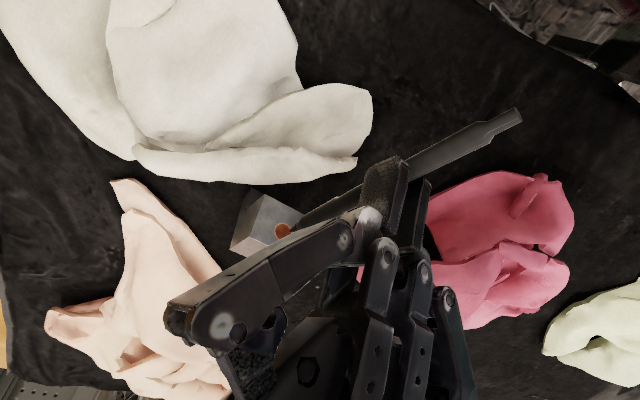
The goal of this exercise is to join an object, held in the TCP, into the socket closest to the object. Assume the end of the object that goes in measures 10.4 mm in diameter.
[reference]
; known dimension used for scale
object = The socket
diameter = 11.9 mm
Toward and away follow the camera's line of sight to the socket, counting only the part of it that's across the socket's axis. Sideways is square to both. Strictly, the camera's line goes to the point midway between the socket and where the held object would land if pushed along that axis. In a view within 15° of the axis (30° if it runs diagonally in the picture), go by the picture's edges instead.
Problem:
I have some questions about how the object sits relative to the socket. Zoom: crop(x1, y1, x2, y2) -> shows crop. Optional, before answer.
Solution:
crop(240, 190, 340, 290)
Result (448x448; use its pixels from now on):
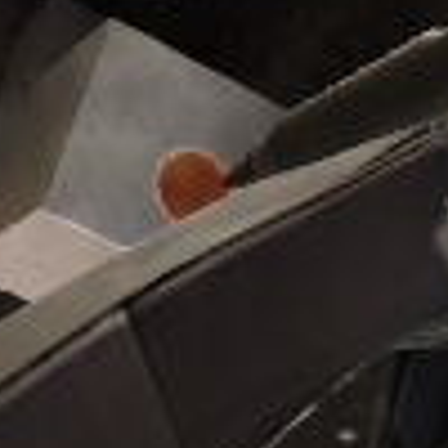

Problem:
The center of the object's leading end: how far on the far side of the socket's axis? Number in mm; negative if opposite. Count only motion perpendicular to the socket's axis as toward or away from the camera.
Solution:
0.3

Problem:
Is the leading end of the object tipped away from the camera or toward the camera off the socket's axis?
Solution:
Toward

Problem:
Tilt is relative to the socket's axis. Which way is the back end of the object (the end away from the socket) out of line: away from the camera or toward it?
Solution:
Away from the camera

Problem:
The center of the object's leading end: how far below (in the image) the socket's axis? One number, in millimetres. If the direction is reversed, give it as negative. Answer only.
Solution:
1.8

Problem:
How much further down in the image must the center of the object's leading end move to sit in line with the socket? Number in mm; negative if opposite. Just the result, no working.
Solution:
-1.8
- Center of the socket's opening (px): (193, 188)
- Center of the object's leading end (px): (226, 184)
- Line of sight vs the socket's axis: 31°
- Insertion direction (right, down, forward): [-0.54, 0.34, 0.77]
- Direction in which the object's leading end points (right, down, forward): [-0.63, 0.36, 0.68]
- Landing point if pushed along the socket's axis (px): (200, 198)
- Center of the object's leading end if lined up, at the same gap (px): (219, 174)
